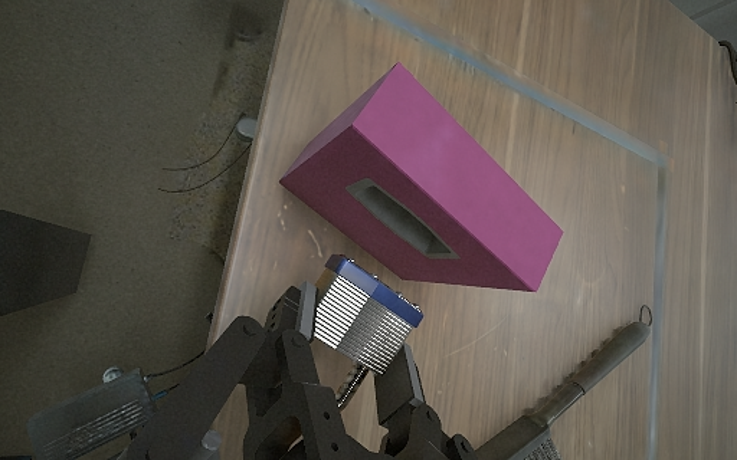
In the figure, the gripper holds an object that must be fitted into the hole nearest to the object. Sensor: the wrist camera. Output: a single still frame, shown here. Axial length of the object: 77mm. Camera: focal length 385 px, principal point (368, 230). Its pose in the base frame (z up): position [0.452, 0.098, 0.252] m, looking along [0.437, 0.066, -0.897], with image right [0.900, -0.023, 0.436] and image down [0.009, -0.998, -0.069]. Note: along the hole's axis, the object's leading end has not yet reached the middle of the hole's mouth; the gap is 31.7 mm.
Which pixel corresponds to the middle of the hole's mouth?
(402, 222)
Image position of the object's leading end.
(381, 279)
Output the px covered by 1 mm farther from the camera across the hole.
0.7
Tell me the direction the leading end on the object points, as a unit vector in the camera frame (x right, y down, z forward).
[0.55, -0.82, 0.16]
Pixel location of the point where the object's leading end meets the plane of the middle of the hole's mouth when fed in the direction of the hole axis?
(412, 228)
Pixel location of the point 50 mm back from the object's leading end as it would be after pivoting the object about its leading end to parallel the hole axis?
(325, 372)
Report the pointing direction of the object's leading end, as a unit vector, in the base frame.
[0.56, 0.81, 0.15]
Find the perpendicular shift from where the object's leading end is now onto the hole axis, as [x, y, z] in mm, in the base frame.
[-4.4, 3.2, -2.4]
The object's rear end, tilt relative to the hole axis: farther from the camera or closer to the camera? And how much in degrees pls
farther, 9°
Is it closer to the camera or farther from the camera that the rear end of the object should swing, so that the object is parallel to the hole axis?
closer
